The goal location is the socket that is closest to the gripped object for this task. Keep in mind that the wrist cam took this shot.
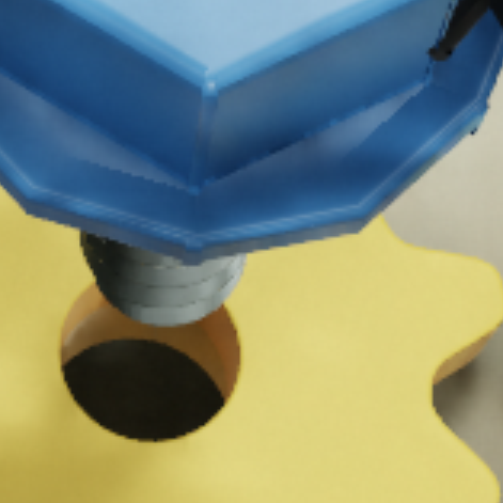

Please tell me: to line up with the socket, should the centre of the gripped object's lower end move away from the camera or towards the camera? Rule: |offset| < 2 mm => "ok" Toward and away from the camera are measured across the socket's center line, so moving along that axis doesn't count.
towards
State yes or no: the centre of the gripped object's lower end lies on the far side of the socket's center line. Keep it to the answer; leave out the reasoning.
yes
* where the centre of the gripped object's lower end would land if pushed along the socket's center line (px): [152, 307]
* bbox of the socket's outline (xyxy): [59, 264, 240, 440]
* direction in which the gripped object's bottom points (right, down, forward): [0.02, 0.43, 0.90]
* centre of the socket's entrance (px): [149, 351]
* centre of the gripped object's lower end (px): [167, 257]
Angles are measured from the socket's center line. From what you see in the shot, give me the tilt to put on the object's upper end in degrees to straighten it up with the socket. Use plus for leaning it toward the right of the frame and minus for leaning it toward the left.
3°
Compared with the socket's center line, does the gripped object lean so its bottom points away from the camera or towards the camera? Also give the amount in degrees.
towards, 1°
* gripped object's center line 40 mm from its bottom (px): [203, 8]
